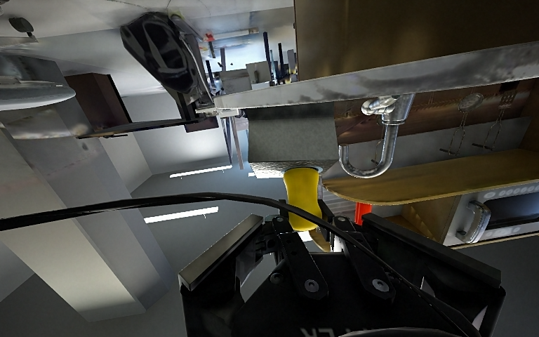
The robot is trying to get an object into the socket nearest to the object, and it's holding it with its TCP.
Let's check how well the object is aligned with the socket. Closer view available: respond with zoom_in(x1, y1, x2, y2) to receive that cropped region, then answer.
zoom_in(250, 150, 350, 250)
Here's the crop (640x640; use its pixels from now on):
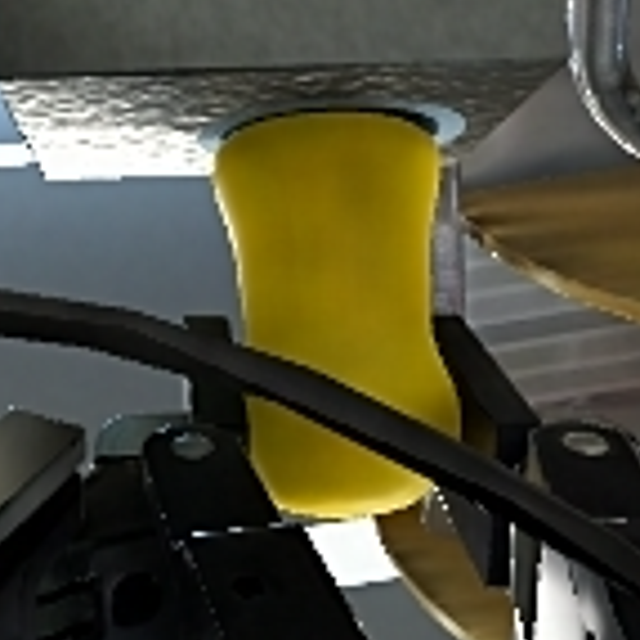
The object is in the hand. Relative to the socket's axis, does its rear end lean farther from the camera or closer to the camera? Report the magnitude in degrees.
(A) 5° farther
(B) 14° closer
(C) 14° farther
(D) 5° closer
D
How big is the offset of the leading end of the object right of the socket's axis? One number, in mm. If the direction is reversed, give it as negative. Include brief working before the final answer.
Leading end at (321, 146), socket at (327, 136)
Gap along the axis ≈ 3.2 mm
Pushed straight in, it lands at (320, 125)
Its miss has a component of 6.9 px left
Scale that way ≈ 6.6 px/mm
Offset = 6.9 / 6.6 = 1.0 mm
So: -1.0
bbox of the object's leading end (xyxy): [212, 107, 435, 178]
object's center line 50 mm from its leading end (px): (346, 501)
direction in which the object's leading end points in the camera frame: [0.00, -0.94, 0.35]
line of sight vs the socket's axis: 76°
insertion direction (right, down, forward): [-0.02, -0.96, 0.27]
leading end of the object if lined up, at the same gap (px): (329, 156)
